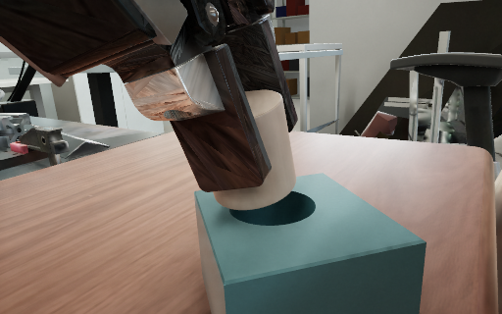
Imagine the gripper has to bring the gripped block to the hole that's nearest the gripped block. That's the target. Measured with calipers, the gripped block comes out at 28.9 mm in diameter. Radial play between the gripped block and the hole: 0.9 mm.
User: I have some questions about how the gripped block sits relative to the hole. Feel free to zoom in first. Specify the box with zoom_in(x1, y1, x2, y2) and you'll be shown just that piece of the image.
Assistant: zoom_in(150, 80, 380, 310)
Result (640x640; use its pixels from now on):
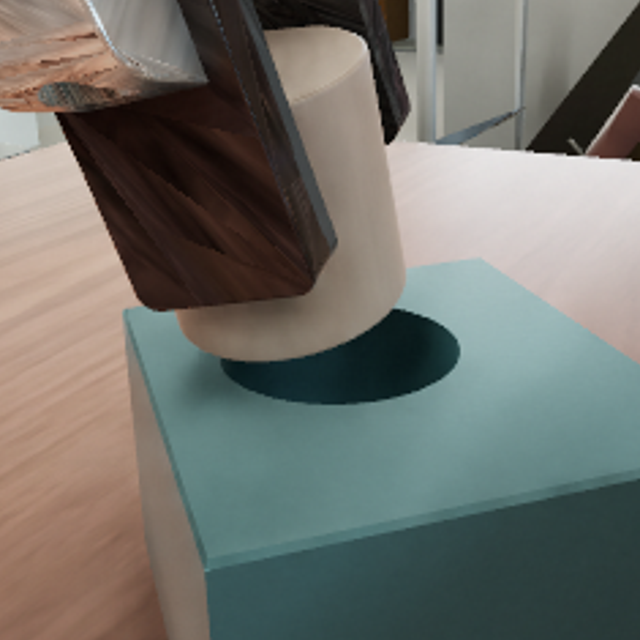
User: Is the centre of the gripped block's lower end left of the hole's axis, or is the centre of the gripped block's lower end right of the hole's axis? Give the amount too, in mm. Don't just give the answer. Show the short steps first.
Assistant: Lower end at (291, 292), hole at (338, 348)
Gap along the axis ≈ 8.3 mm
Pushed straight in, it lands at (294, 354)
Its miss has a component of 44.1 px left
Scale that way ≈ 7.87 px/mm
Offset = 44.1 / 7.87 = 5.6 mm
Final answer: left, 5.6 mm
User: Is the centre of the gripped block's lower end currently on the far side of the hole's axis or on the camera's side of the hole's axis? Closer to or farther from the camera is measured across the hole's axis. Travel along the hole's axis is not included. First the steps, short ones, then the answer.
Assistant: Lower end at (291, 292), hole at (338, 348)
Gap along the axis ≈ 8.3 mm
Pushed straight in, it lands at (294, 354)
Its miss has a component of 4.3 px towards the camera
Scale that way ≈ 3.31 px/mm
Offset = 4.3 / 3.31 = 1.3 mm
Final answer: camera's side
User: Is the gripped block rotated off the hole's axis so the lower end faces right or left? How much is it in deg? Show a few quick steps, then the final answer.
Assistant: Lower end at (291, 292)
10 mm back along its center line: (274, 222)
If it were straight, that would be at (287, 215)
The difference has a component of 12.9 px left
At about 8.3 px/mm, that's 12.9 / 8.3 = 1.6 mm
Its tail end leans asin(1.6 / 10) = 9° that way, so its lower end points right
Final answer: right, 9 deg
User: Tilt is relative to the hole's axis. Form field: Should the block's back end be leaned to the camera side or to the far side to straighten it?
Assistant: The back end should be leaned 11° to the far side.
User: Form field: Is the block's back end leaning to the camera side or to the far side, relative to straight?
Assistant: The back end leans 11° to the camera side.
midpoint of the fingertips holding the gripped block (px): (294, 208)
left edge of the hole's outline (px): (218, 352)
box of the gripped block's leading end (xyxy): [178, 233, 406, 364]
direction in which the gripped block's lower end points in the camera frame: [0.21, 0.87, 0.45]
